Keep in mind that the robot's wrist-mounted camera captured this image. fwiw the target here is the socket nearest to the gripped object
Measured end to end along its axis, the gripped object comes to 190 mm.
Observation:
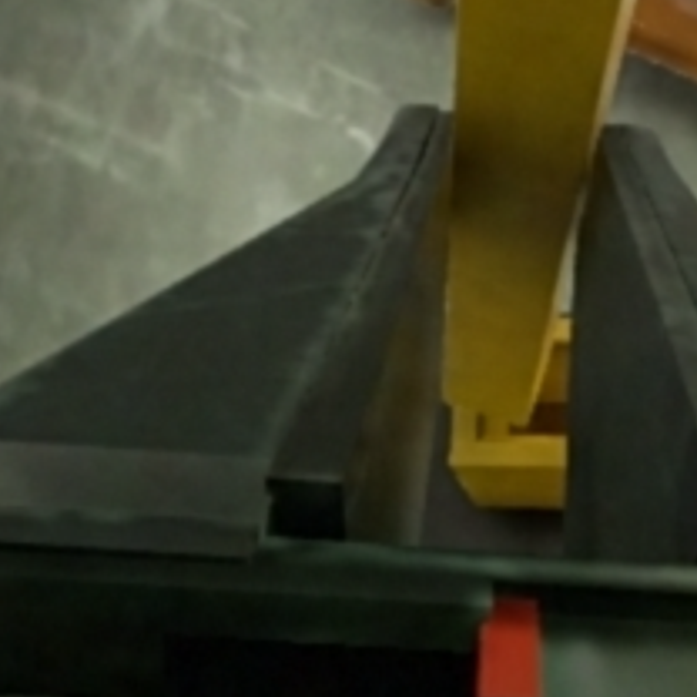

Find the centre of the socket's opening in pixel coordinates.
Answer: [531, 390]
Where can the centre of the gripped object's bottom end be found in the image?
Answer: [496, 382]
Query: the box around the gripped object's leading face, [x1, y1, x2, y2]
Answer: [446, 336, 545, 430]
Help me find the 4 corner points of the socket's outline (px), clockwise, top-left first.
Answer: [483, 342], [583, 342], [581, 440], [478, 439]
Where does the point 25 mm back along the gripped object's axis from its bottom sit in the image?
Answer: [505, 317]
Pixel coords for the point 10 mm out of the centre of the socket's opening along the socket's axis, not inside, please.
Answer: [525, 370]
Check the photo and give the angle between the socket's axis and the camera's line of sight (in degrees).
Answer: 19
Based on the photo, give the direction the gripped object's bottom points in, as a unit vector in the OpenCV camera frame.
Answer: [-0.04, 0.41, 0.91]
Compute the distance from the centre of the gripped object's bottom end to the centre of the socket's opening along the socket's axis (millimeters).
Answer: 3.7
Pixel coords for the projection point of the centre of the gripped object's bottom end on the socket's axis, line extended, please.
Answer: [529, 383]
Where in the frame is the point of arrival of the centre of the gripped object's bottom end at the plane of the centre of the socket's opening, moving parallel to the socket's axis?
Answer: [499, 389]
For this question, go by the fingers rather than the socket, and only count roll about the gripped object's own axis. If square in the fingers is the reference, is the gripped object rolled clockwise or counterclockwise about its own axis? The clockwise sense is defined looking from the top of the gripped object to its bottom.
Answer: Clockwise
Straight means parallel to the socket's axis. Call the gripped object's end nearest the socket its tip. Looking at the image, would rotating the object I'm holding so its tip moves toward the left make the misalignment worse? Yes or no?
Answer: Yes
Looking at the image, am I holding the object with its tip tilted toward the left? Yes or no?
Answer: Yes
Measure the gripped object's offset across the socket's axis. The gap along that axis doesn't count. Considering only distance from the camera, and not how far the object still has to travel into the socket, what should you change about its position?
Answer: Move it closer to the camera
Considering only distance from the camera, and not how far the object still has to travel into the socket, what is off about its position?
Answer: It is too far from the camera
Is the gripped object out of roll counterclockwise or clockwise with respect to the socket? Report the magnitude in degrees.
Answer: 15° clockwise
